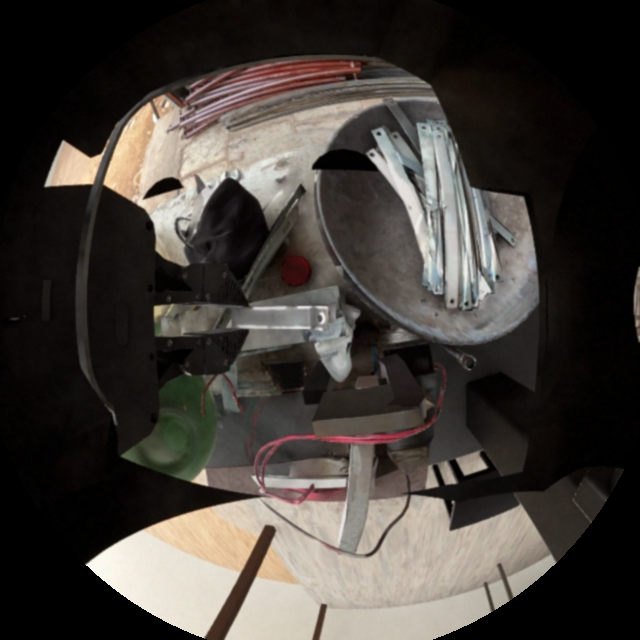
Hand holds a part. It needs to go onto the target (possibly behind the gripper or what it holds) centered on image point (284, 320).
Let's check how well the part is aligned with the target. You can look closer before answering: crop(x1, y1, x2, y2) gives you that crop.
crop(160, 220, 410, 470)
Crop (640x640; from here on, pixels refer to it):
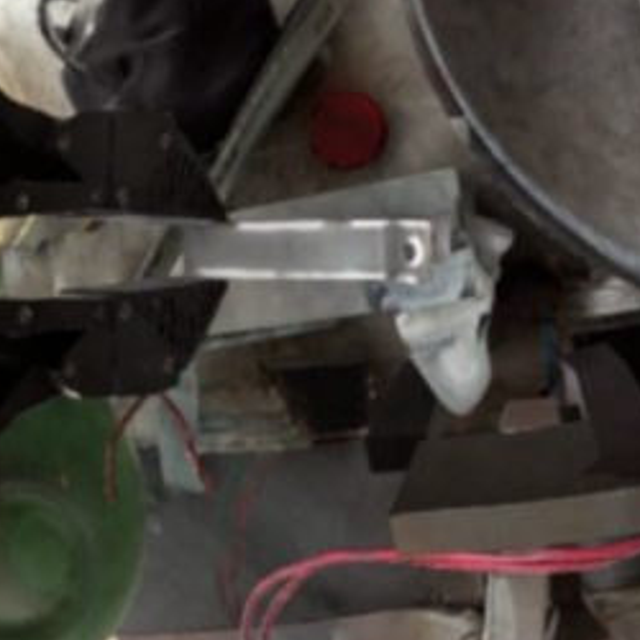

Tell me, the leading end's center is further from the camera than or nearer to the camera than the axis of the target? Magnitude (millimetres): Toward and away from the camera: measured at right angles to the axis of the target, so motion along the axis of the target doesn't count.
Nearer, 11.7 mm

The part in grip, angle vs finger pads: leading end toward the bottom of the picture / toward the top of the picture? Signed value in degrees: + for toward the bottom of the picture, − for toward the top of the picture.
-4

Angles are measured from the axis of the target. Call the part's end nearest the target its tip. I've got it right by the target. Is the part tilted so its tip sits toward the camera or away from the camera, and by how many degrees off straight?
Tip away from the camera, 8°

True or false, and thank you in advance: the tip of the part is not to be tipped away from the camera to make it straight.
True

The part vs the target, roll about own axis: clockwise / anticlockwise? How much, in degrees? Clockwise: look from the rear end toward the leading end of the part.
Clockwise, 9 deg

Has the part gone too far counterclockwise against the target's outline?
No

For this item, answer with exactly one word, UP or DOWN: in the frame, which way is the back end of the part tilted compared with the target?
DOWN

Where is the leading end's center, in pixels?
[335, 239]

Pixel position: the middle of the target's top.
[319, 257]

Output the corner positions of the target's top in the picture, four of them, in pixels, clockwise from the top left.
[183, 222], [455, 166], [478, 297], [205, 336]

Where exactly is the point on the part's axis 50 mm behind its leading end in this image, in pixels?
[312, 249]

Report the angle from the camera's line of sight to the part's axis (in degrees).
9 deg

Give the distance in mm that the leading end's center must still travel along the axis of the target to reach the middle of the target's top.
Unclear at this size: roughly 4 to 31 mm. A closer look would help.

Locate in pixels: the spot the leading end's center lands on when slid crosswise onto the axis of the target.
[312, 259]

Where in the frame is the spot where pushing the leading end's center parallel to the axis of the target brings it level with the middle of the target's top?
[341, 238]
